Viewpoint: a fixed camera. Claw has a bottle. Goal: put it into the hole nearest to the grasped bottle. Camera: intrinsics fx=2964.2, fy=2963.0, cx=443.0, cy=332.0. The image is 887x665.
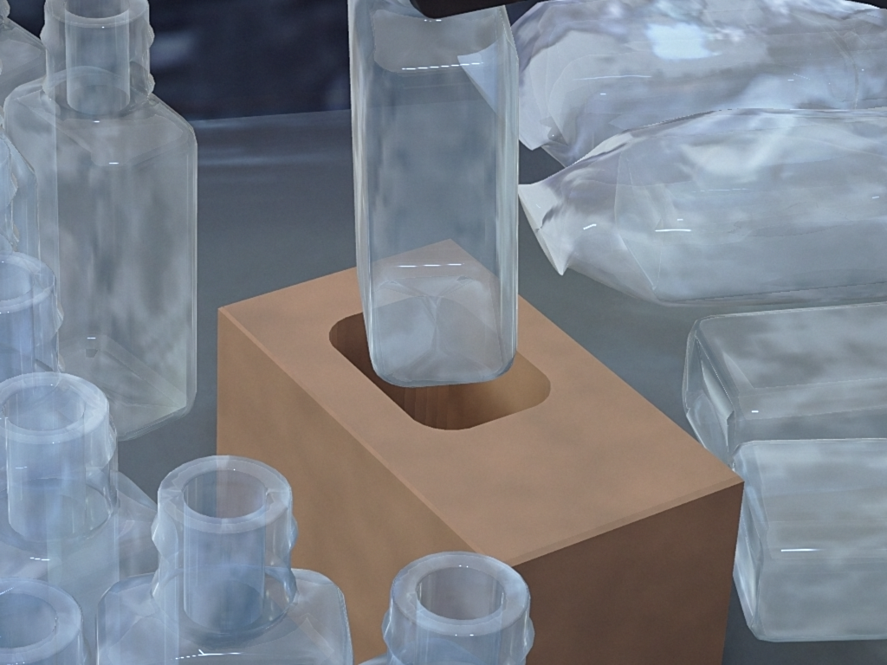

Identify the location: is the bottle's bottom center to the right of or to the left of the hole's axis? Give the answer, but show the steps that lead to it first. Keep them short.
Bottom at (436, 328), hole at (438, 360)
Gap along the axis ≈ 5.2 mm
Pushed straight in, it lands at (434, 355)
Its miss has a component of 4.7 px to the left
Scale that way ≈ 6.15 px/mm
Offset = 4.7 / 6.15 = 0.8 mm
Final answer: left
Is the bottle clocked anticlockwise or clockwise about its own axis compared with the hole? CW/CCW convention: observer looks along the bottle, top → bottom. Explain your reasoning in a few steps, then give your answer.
Across its bottom, its midline runs from (367, 333) to (504, 323)
Matched to the hole, that would run from (377, 351) to (493, 306)
So it's rolled about 27° clockwise
Final answer: clockwise
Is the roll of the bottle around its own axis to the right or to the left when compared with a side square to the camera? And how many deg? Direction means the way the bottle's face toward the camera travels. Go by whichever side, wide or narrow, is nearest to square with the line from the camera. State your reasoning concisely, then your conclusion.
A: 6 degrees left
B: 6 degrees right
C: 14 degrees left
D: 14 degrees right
Across its bottom, its midline runs from (367, 333) to (504, 323)
Square to the camera, that would run from (366, 329) to (505, 327)
So it's rolled about 6° to the right
Final answer: B
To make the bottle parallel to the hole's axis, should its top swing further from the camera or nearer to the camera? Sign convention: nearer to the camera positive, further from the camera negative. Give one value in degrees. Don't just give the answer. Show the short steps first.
Bottom at (436, 328)
50 mm back along its center line: (432, 63)
If it were straight, that would be at (451, 53)
The difference has a component of 9.4 px nearer to the camera
At about 3.04 px/mm, that's 9.4 / 3.04 = 3.1 mm
Its top leans asin(3.1 / 50) = 4° that way, so its bottom points further from the camera
Final answer: -4
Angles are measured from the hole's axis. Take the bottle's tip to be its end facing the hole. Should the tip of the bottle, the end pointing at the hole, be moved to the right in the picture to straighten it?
No
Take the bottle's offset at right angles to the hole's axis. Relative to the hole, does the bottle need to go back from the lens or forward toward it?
Forward toward the lens, 1.4 mm.
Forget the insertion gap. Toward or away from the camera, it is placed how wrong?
Too far away from the camera
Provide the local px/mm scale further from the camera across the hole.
3.4
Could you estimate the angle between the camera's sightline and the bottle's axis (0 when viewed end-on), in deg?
54
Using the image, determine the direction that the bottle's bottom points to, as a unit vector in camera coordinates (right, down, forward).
[0.01, 0.81, 0.59]
